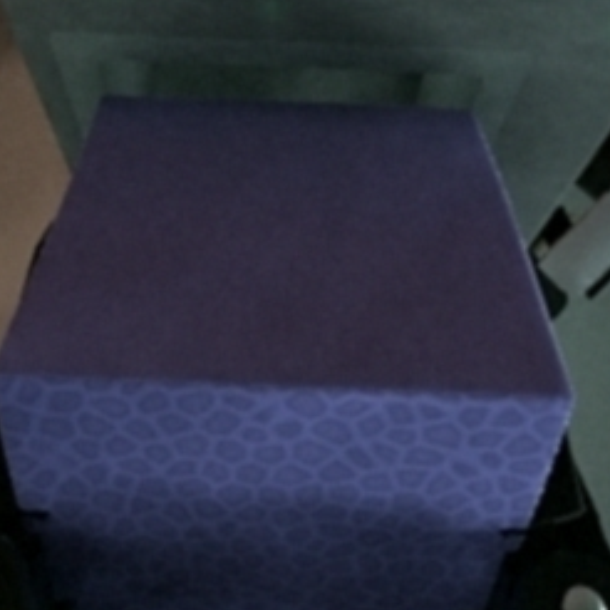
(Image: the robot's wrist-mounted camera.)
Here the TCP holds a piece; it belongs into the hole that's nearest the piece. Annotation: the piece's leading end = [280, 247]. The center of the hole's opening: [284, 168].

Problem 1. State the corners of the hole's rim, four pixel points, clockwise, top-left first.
[93, 58], [486, 75], [416, 245], [143, 233]
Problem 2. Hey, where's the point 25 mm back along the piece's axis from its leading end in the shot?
[278, 346]
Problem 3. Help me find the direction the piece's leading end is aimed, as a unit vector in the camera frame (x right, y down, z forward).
[0.01, -0.57, 0.82]
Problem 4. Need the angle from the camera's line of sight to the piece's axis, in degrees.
38.5 degrees
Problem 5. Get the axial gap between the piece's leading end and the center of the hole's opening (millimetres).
16.9 mm
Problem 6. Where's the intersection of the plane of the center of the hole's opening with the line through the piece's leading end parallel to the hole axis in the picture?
[283, 168]
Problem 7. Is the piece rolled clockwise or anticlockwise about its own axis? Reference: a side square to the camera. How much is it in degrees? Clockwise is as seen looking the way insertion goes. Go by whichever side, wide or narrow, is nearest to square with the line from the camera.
clockwise, 1.1 degrees
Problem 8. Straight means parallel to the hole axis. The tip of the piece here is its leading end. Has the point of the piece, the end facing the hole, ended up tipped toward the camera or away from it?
Away from it
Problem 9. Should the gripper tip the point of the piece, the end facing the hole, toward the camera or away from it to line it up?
Toward the camera
